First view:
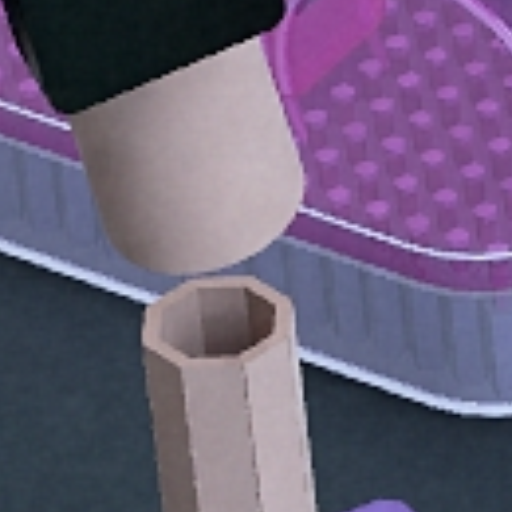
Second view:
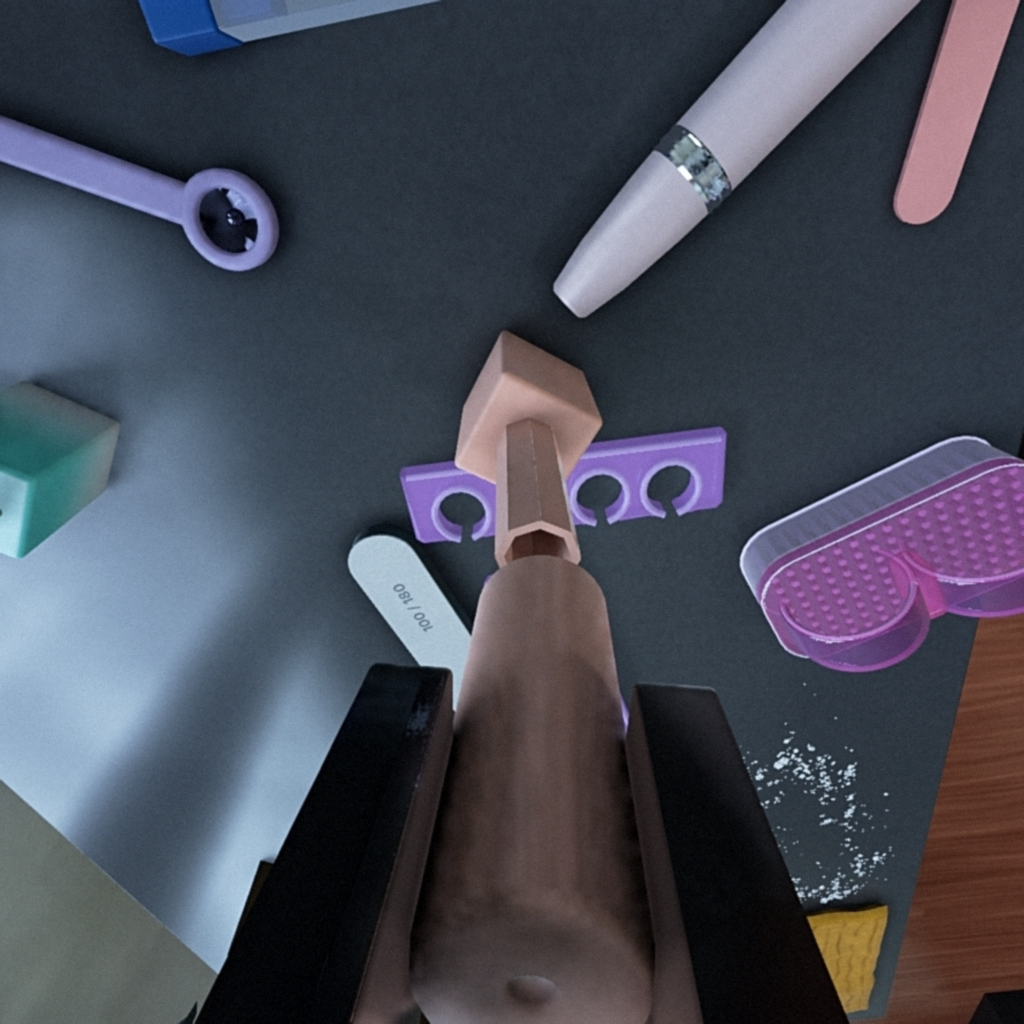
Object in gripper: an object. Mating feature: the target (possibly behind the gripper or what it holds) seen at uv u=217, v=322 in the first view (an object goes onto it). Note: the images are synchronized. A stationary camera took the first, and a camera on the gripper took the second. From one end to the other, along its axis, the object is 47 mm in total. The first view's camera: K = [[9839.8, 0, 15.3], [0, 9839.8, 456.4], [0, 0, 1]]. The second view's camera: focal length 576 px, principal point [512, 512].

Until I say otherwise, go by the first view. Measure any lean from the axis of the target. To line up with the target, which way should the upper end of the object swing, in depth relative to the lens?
Away from the lens
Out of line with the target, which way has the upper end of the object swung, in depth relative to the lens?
Toward the lens
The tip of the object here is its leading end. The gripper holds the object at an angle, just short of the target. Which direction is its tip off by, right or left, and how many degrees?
Right, 8 degrees
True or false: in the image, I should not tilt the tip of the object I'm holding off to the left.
False
